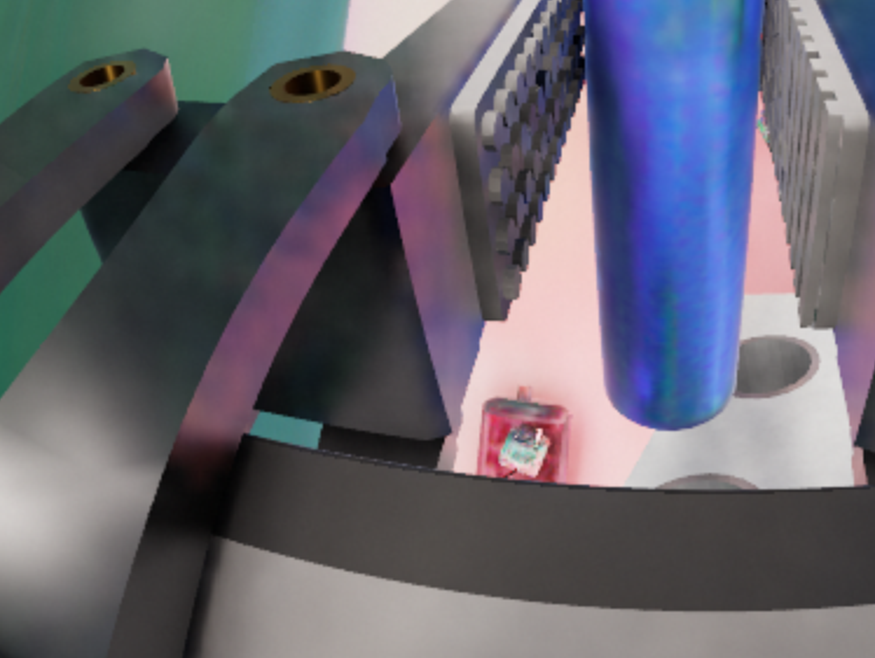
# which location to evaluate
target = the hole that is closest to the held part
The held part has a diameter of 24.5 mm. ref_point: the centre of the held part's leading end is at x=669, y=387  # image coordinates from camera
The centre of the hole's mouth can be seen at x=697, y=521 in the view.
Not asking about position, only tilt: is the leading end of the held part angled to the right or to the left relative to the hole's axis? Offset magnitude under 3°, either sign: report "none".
Left

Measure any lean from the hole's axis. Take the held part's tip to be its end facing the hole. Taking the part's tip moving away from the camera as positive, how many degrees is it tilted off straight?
15°

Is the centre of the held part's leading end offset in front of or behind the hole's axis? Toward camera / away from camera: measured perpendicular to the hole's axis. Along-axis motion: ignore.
Behind

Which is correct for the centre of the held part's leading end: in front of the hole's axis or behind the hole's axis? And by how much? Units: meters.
0.0034 m behind

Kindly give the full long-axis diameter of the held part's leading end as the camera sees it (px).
126

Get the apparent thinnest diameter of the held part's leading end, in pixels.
91

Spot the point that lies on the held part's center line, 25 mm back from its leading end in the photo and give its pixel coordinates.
x=670, y=289

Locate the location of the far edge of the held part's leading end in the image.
x=662, y=344

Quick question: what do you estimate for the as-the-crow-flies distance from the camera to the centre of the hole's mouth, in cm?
16.3 cm

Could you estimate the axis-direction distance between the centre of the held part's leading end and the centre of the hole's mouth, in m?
0.0337

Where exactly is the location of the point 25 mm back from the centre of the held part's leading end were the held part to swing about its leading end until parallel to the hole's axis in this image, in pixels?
x=646, y=272

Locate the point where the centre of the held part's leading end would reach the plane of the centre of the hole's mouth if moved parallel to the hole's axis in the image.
x=695, y=511
